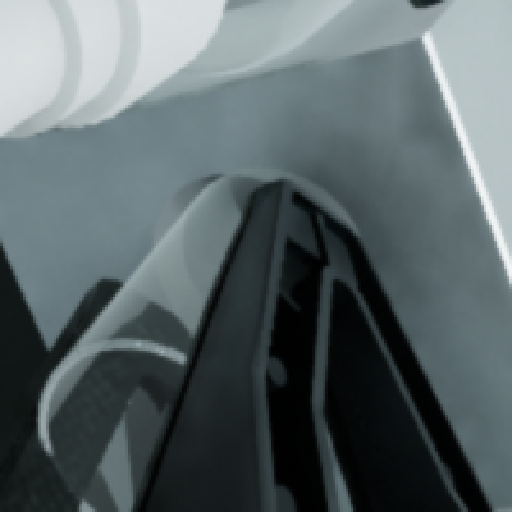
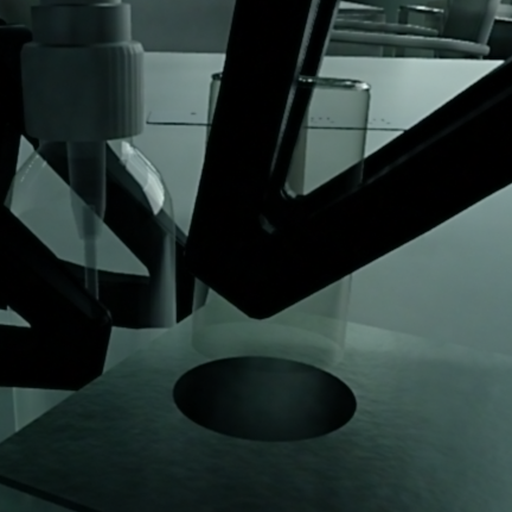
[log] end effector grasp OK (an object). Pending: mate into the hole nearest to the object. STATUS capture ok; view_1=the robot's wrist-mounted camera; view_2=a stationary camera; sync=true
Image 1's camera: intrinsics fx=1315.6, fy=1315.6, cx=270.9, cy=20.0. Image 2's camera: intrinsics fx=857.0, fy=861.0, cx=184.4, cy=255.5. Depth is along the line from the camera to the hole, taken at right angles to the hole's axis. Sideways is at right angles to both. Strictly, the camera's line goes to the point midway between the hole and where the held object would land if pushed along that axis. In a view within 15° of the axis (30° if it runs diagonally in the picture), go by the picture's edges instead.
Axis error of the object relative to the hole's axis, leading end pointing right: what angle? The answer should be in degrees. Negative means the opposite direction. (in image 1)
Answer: -3
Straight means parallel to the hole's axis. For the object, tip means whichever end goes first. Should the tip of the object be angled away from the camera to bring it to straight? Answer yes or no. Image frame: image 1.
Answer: no
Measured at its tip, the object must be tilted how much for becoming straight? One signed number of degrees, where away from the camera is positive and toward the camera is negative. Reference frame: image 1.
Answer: -5°
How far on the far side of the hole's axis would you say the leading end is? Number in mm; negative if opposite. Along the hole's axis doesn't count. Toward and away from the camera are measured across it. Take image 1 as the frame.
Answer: -8
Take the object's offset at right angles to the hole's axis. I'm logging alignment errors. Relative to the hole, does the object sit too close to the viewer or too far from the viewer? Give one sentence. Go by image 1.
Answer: It sits too close to the viewer.
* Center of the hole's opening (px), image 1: (246, 269)
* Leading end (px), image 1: (272, 256)
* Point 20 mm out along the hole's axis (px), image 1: (176, 352)
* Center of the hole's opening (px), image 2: (263, 394)
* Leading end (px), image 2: (266, 345)
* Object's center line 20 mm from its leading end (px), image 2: (277, 218)
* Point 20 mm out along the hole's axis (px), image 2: (271, 266)
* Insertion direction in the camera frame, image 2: [-0.02, 0.95, 0.31]
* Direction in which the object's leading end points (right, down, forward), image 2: [-0.07, 0.97, 0.22]
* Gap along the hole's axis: 4 mm
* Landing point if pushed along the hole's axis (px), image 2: (264, 371)
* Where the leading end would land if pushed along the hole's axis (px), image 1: (286, 240)
